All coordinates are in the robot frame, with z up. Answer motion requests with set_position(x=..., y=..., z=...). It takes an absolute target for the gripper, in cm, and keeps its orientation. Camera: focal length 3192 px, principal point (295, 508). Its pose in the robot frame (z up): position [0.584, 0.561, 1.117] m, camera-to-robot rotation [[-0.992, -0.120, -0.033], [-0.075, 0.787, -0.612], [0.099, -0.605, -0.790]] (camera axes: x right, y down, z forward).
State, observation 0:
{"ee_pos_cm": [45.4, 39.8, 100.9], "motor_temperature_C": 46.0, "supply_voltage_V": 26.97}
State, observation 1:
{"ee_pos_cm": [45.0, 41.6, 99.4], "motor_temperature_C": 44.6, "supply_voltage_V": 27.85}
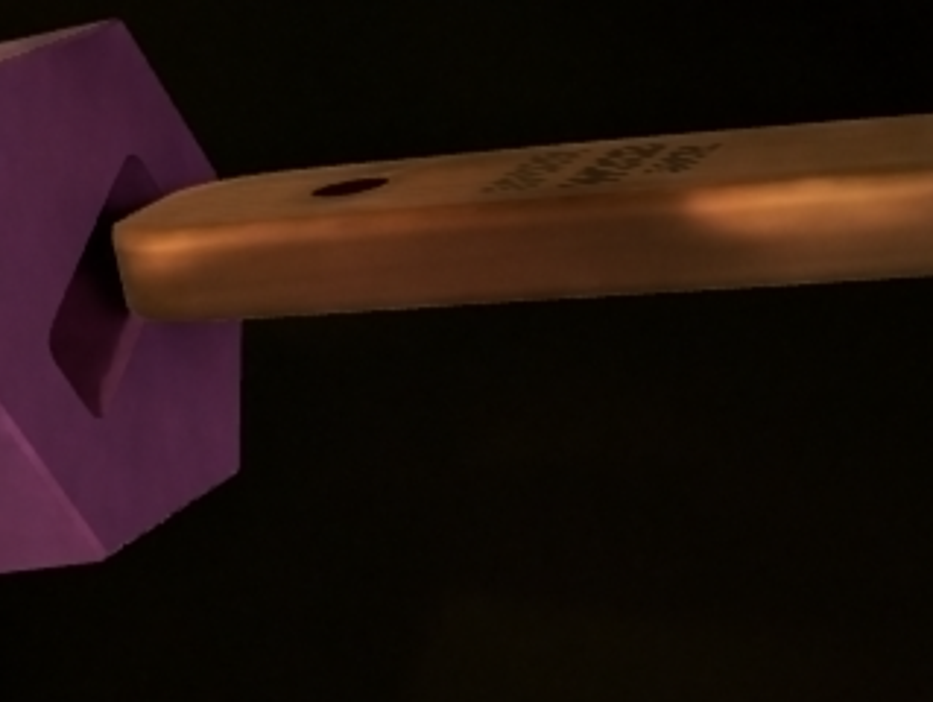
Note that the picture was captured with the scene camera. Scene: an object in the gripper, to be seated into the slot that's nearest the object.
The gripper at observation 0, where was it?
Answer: [45.4, 39.8, 100.9]
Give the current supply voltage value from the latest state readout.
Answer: 27.85 V
